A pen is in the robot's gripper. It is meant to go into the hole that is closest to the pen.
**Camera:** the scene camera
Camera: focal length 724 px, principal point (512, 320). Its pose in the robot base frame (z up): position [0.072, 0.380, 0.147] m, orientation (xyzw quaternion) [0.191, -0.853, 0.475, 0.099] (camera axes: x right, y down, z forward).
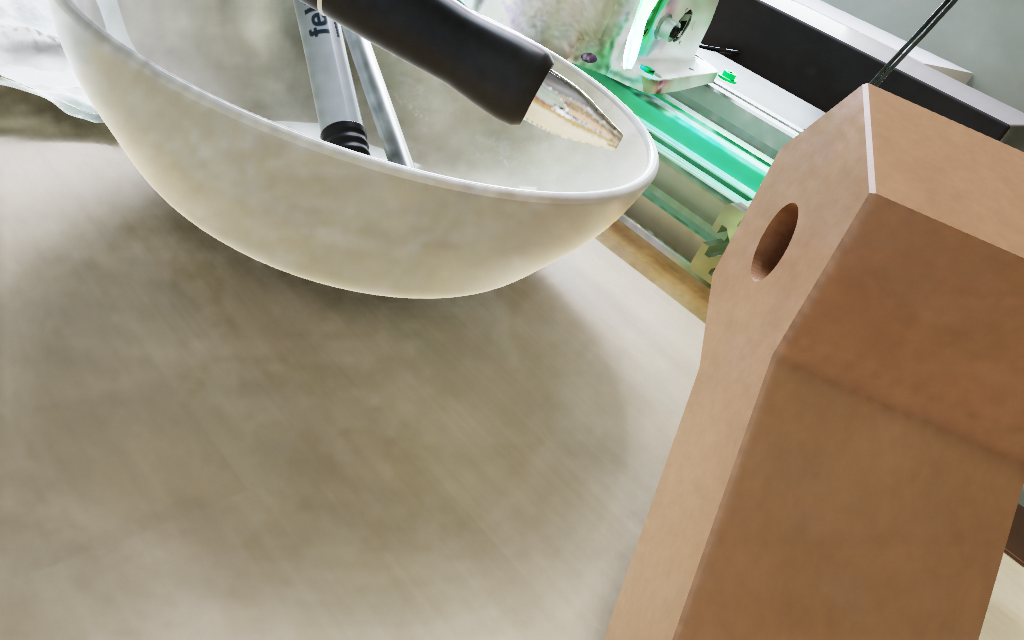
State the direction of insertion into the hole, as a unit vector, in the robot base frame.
[-1.00, -0.07, 0.00]

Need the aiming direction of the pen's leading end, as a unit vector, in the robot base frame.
[-0.99, -0.04, -0.12]

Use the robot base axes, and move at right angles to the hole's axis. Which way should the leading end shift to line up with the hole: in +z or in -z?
-z

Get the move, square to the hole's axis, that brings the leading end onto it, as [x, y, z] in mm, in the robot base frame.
[0.5, -7.1, -6.9]

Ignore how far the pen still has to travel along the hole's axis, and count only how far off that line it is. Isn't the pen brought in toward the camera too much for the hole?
Yes

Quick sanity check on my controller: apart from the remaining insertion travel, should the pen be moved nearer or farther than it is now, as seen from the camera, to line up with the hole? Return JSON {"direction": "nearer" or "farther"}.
{"direction": "farther"}

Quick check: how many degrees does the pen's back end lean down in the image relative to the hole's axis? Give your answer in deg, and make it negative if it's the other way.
-6.9

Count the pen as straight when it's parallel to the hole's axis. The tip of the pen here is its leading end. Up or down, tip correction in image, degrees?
Up 6.9°

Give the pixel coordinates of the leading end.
(618, 142)

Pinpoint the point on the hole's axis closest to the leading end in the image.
(602, 168)

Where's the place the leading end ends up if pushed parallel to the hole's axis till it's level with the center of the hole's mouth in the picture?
(805, 223)
